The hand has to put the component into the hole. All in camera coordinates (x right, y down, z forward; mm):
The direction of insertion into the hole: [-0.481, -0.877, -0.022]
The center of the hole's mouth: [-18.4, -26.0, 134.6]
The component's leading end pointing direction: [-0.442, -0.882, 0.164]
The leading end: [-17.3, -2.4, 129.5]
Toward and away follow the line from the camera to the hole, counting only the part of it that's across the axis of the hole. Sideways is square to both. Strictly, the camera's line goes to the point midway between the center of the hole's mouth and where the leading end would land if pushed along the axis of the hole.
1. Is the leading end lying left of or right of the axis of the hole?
Left

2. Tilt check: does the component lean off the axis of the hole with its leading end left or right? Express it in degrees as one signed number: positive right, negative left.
3

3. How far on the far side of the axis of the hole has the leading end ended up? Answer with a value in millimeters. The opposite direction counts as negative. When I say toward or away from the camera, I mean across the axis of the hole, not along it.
-5

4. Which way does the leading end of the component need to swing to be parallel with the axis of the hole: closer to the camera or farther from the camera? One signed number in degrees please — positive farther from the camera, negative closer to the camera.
-11
